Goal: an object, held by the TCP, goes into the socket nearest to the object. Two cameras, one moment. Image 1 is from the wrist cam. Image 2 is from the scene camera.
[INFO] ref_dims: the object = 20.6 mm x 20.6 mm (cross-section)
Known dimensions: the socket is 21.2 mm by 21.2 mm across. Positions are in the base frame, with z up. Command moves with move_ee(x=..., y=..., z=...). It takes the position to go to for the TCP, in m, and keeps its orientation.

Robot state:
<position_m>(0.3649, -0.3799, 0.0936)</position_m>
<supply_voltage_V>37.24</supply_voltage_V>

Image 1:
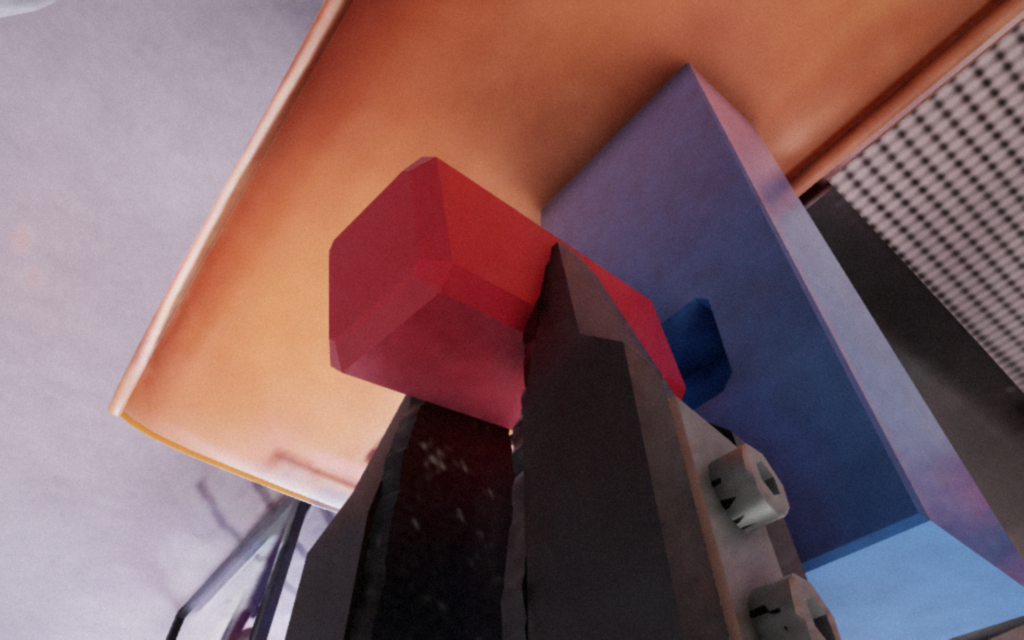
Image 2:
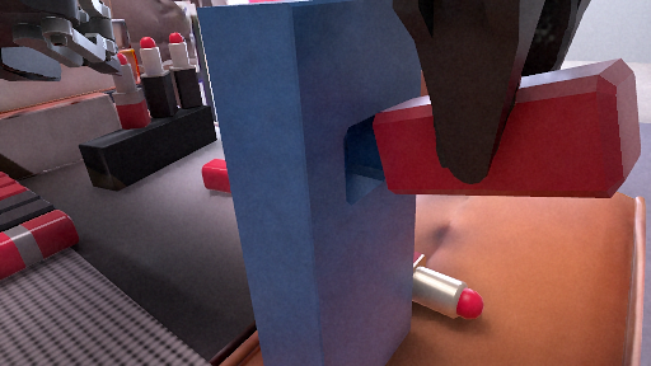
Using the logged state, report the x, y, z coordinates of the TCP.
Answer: (0.3649, -0.3799, 0.0936)
